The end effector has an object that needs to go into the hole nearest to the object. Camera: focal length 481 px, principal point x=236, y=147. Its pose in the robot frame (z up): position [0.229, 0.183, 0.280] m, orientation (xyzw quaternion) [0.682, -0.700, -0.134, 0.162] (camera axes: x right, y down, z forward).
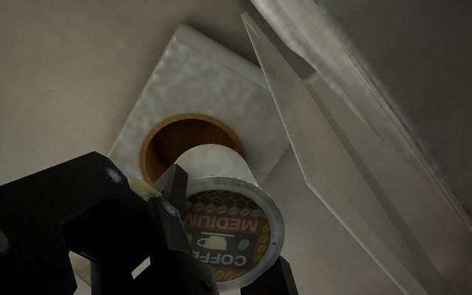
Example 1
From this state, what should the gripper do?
Tilt the object's rear end 3° left, pivoting on its leading end. Shift the object 8 mm left and 4 mm to the near side. Then slide it straight in.

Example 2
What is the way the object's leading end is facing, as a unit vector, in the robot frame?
[0.00, 0.06, -1.00]

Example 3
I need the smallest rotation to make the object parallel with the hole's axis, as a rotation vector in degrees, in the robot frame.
[-3, 0, 0]
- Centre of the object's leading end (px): x=209, y=180
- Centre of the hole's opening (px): x=192, y=162
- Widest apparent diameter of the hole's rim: 94 px
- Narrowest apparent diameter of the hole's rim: 84 px
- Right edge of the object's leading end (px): x=250, y=181
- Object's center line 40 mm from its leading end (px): x=215, y=231
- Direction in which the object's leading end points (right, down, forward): [-0.10, -0.41, 0.91]
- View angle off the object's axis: 28°
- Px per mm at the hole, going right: 2.2
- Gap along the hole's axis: 9 mm
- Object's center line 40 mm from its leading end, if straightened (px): x=209, y=231
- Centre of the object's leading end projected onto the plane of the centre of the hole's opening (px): x=210, y=171
